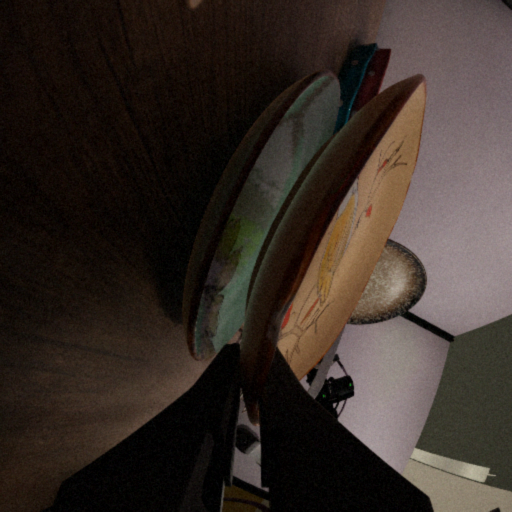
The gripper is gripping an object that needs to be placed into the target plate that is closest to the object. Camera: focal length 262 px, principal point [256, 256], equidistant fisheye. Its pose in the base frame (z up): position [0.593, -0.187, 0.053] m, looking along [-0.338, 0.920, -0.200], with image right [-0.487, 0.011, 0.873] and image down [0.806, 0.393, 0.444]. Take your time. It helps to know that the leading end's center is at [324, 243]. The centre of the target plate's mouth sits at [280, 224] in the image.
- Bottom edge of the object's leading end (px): [270, 345]
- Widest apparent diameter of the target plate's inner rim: 301 px
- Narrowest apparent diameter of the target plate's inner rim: 67 px
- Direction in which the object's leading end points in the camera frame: [-0.77, -0.45, 0.46]
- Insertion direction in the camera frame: [-0.87, -0.44, 0.20]
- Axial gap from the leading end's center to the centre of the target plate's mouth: 31 mm
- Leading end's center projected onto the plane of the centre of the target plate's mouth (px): [275, 219]

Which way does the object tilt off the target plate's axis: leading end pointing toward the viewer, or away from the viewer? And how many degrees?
16.1° away

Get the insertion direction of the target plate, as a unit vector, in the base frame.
[0.00, 0.00, -1.00]

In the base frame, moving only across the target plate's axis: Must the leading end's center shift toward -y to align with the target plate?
No

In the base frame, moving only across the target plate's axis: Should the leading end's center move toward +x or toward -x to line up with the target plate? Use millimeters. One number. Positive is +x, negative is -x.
-10

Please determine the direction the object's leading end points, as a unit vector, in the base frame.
[-0.14, 0.24, -0.96]

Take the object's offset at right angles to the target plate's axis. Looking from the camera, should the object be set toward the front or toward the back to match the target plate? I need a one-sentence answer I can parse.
It should be set toward the back.

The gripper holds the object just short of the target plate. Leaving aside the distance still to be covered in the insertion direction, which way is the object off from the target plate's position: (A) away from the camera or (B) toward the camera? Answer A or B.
B
